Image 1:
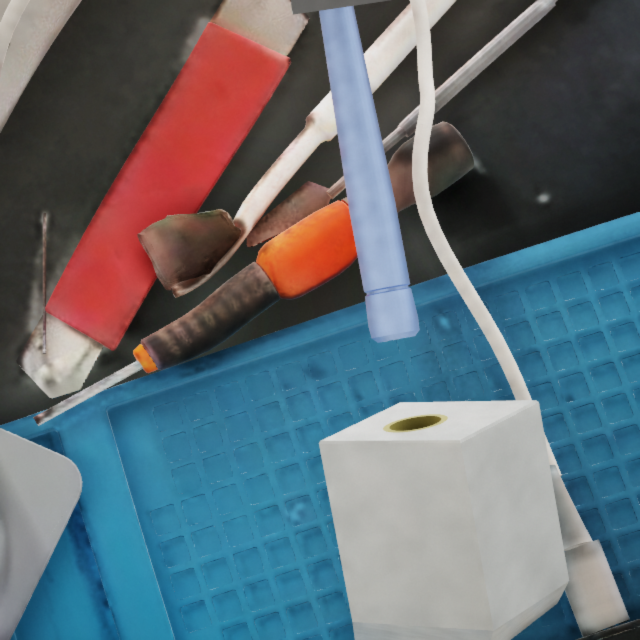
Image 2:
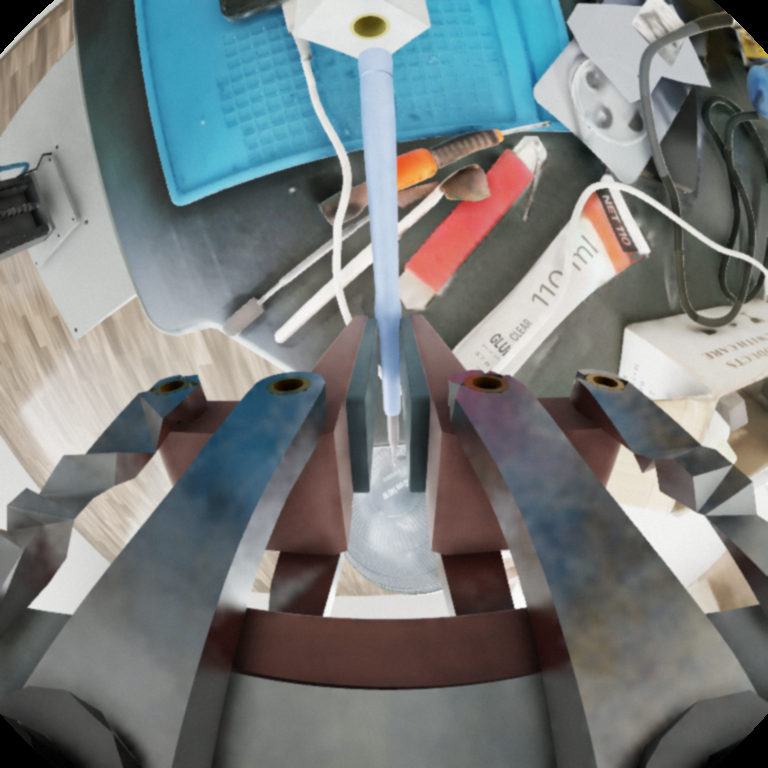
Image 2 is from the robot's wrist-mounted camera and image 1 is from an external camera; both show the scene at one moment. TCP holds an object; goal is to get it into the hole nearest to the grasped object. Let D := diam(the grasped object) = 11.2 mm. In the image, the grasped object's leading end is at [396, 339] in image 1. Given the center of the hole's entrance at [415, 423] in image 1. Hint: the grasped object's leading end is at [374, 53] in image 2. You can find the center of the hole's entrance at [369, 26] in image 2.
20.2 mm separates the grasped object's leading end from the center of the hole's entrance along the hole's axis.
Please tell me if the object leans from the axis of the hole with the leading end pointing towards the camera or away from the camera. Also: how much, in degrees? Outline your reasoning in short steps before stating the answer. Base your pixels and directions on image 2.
If it were straight, the object would be seen about 44° from end-on
It's seen about 55° from end-on
Its rear end leans 55 - 44 = 11° away from the camera, so its leading end points towards the camera
Answer: towards, 11°
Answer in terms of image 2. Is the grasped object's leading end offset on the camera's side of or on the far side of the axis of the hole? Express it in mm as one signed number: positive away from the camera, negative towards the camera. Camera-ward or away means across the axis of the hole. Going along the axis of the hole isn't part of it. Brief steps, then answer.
Image 2: leading end at [374, 53], hole at [369, 26]
Image 1: leading end at [396, 339], hole at [415, 423]
Let g be the gap along the axis, d the offset away from image 2's camera, and s the offset to the right in image 2
s ≈ 1.0 mm
In image 2 it looks 10.4 mm out along the axis: 0.64 g + 0.77 d = 10.4
In image 1 it looks 18.9 mm out along the axis: 0.98 g + 0.22 d - 0.01 s = 18.9
Solving: g = 20.0 mm, d = -3.1 mm
Answer: -3.1
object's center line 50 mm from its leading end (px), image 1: [355, 117]
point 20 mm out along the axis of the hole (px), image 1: [399, 336]
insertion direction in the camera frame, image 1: [0.18, 0.97, 0.17]
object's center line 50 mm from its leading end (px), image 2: [382, 184]
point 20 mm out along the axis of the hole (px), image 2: [372, 59]
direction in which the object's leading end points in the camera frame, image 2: [-0.05, -0.94, -0.33]
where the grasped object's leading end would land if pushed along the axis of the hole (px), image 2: [372, 20]
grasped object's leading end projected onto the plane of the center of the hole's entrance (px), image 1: [412, 427]
